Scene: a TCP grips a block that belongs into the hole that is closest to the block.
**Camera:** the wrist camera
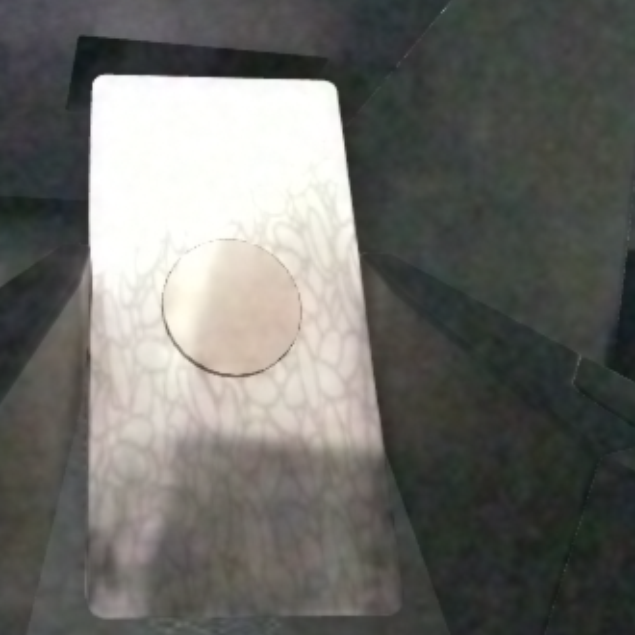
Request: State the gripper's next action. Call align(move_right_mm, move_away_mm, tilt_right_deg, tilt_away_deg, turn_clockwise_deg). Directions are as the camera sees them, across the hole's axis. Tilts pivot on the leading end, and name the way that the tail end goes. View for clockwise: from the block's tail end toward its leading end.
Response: align(-2.2, -3.6, 0, 0, 5)

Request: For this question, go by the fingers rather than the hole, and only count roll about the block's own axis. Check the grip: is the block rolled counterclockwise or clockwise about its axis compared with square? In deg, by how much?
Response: Clockwise, 4°

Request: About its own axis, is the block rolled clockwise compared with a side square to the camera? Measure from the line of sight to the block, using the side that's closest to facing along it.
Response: Yes
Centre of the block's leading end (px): (205, 109)
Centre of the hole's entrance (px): (190, 85)
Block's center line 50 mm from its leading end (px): (223, 436)
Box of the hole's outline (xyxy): [65, 34, 330, 127]
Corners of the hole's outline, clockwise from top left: (78, 34), (330, 57), (282, 127), (65, 110)
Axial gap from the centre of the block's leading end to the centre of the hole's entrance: 2.4 mm
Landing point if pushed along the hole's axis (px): (205, 96)
